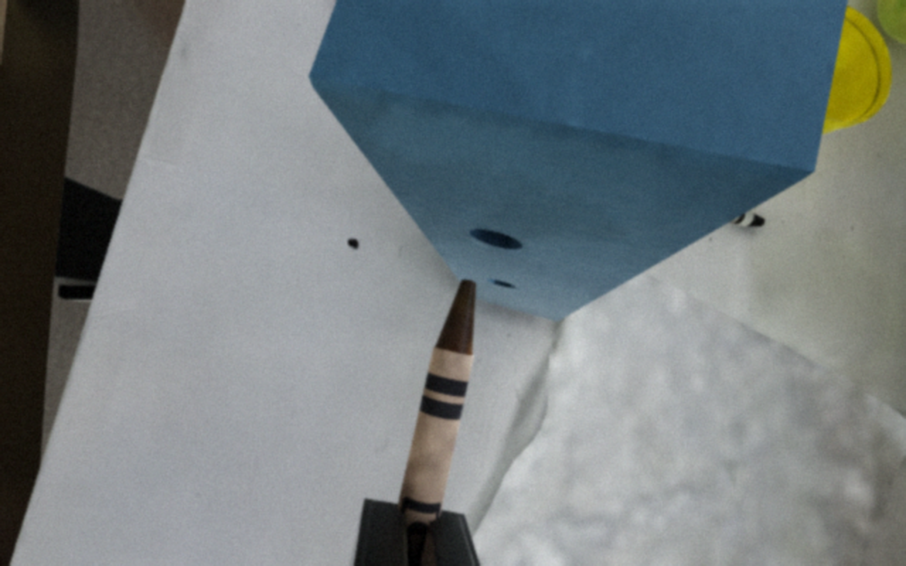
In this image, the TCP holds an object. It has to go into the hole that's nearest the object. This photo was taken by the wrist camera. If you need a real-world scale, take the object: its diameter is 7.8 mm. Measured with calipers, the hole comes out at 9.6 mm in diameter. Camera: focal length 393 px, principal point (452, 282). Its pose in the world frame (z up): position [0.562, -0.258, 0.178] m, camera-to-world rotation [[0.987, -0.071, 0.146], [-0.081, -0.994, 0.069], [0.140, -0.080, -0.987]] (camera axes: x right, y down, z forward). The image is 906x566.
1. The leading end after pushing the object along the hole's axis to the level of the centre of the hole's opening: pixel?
(479, 245)
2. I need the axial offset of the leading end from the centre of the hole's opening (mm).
7.1 mm
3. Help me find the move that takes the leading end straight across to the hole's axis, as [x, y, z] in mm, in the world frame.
[1.1, -0.4, 8.4]
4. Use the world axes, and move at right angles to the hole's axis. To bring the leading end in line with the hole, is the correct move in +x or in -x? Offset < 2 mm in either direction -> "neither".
neither
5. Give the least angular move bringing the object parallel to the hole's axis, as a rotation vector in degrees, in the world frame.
[1, 0, -4]
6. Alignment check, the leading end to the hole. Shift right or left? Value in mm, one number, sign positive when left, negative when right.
-2.5
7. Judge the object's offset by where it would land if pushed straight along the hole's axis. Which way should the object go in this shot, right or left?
It should go right.
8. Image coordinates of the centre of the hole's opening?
(495, 239)
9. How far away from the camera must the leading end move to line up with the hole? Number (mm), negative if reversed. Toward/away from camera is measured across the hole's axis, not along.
-8.1
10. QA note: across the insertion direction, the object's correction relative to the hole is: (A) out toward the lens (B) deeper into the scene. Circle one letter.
A
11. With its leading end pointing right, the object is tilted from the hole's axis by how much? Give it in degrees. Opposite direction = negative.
-4
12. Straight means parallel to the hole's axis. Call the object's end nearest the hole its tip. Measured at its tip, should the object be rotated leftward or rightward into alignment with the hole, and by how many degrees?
Rightward, 4°
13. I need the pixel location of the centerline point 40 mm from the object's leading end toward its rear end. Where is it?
(421, 497)
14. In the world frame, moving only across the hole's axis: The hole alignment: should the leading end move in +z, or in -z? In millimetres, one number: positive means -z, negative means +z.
-8.4
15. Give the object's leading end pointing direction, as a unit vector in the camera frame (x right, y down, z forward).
[0.22, -0.97, 0.13]
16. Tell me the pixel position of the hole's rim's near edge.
(498, 232)
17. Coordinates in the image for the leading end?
(469, 280)
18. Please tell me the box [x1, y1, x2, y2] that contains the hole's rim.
[468, 229, 522, 249]
